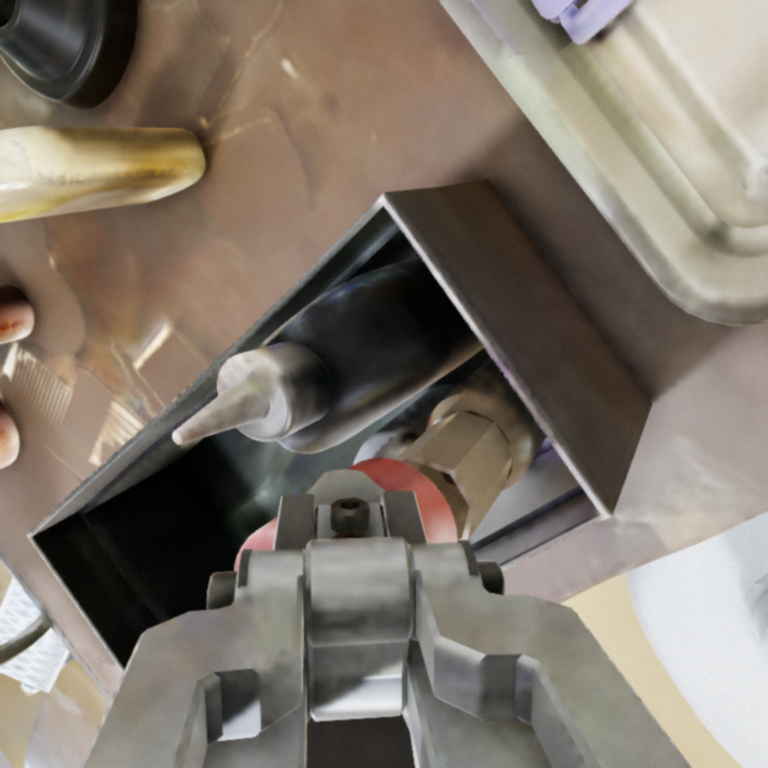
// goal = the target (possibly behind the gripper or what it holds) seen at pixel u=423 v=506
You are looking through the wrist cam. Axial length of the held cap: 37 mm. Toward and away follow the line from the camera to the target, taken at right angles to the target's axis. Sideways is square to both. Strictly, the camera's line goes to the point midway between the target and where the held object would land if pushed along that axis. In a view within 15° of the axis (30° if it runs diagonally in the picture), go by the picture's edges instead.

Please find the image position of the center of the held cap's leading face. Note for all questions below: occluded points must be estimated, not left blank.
(393, 523)
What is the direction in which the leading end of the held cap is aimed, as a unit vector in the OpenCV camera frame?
[0.50, -0.23, 0.84]
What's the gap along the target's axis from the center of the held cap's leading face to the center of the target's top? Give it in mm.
16.6 mm
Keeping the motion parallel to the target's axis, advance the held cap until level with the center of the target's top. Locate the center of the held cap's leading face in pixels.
(422, 491)
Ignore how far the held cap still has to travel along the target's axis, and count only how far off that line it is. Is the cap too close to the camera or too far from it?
Too close
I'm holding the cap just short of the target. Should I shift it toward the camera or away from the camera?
I should shift it away from the camera.
